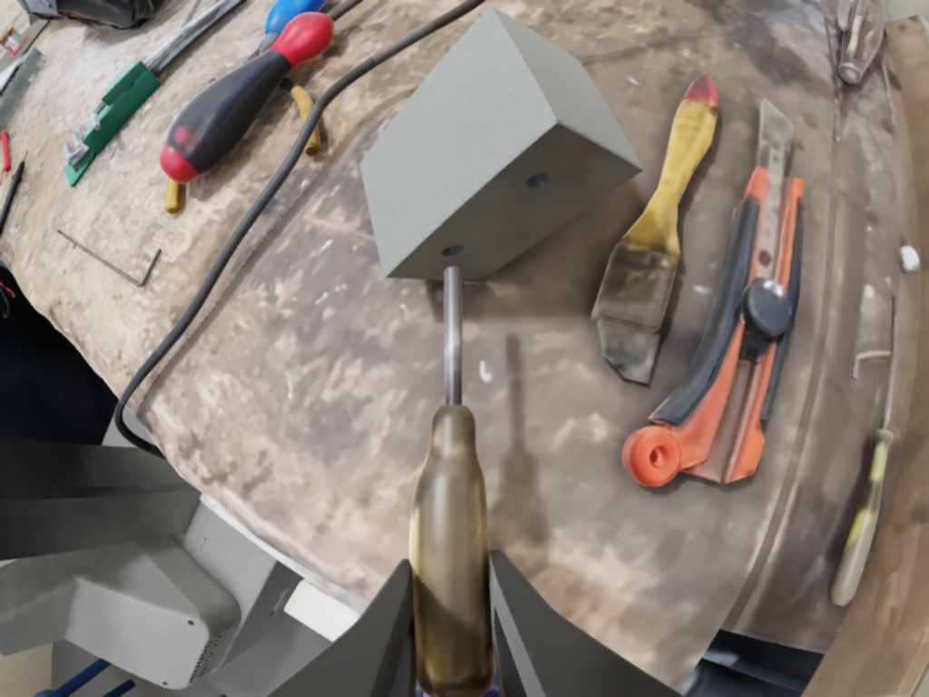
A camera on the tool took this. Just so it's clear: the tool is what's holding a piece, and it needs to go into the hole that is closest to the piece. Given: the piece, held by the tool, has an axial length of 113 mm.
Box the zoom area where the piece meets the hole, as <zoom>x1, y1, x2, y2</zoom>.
<zoom>350, 190, 530, 370</zoom>
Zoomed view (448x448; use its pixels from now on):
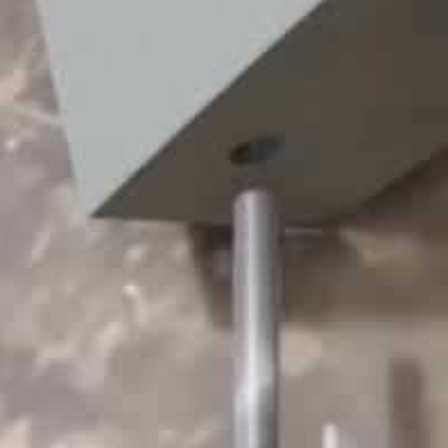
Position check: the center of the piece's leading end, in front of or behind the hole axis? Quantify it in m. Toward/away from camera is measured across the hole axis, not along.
In front, 0.0052 m
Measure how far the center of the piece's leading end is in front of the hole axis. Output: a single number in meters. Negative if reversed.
0.0052
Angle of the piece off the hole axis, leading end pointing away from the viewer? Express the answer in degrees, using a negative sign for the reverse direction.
3
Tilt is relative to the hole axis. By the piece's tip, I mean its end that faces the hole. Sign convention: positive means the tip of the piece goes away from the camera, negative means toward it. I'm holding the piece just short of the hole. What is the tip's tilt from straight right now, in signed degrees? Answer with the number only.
3
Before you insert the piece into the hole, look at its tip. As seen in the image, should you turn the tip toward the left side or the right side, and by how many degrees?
The left side, 14 degrees
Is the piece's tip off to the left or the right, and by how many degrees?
The right, 14°
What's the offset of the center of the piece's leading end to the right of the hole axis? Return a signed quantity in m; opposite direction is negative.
-0.0014
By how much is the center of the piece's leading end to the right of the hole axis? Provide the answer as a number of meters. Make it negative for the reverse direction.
-0.0014
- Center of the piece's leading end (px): [255, 194]
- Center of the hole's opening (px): [255, 150]
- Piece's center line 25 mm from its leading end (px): [259, 416]
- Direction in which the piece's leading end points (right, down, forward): [-0.03, -0.97, 0.26]
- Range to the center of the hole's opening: 13.0 cm
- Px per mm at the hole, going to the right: 8.6
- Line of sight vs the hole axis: 64°
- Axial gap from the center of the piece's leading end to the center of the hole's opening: 0.0077 m
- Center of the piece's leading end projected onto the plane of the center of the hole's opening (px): [237, 135]
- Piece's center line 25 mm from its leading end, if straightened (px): [317, 409]
